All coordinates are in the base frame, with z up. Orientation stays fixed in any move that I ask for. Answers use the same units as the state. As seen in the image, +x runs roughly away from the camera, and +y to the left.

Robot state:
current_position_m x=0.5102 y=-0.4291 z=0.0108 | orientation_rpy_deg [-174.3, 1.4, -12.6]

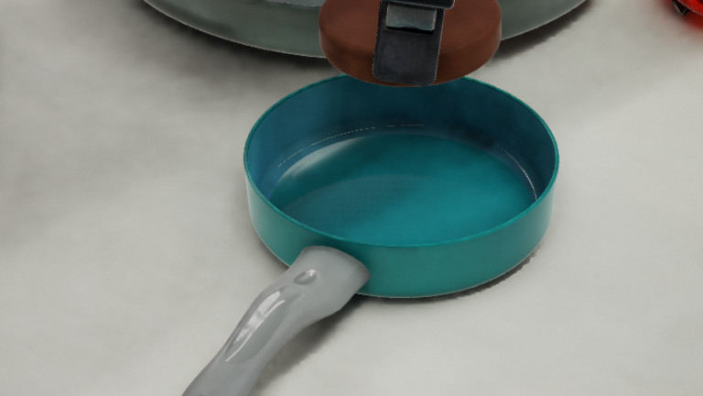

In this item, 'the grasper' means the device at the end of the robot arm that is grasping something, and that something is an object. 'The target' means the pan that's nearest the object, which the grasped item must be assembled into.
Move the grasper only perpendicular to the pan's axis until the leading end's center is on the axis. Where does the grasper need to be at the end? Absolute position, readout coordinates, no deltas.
x=0.4864 y=-0.4229 z=0.0108

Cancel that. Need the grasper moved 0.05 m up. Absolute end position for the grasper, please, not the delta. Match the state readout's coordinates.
x=0.5102 y=-0.4291 z=0.0608
